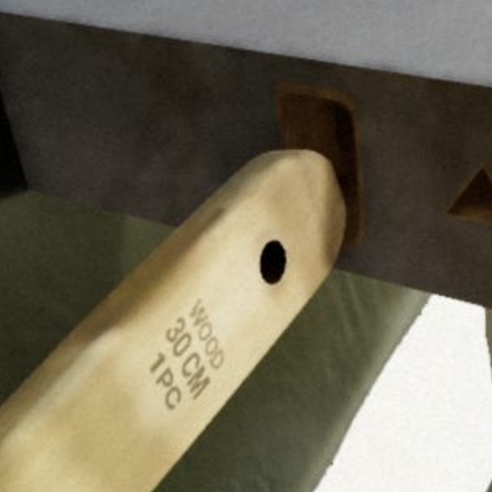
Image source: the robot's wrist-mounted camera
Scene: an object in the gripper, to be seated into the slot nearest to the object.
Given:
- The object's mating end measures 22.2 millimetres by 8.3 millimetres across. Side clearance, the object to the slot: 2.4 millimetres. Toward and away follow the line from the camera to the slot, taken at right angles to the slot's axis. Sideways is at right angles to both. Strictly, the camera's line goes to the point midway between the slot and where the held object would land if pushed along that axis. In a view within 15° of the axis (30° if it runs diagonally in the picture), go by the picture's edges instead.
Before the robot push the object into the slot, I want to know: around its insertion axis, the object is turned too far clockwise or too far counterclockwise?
Too far counterclockwise

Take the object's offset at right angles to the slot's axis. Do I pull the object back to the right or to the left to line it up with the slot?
left

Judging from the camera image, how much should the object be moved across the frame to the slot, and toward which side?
2 mm toward the left

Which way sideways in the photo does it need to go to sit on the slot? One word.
left

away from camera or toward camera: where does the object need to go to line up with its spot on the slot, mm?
away from camera, 3 mm

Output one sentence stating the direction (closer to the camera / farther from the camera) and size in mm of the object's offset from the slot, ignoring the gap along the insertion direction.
The object is 3 mm closer to the camera.

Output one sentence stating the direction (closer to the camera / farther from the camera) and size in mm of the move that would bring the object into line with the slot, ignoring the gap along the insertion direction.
Move it 3 mm farther from the camera.
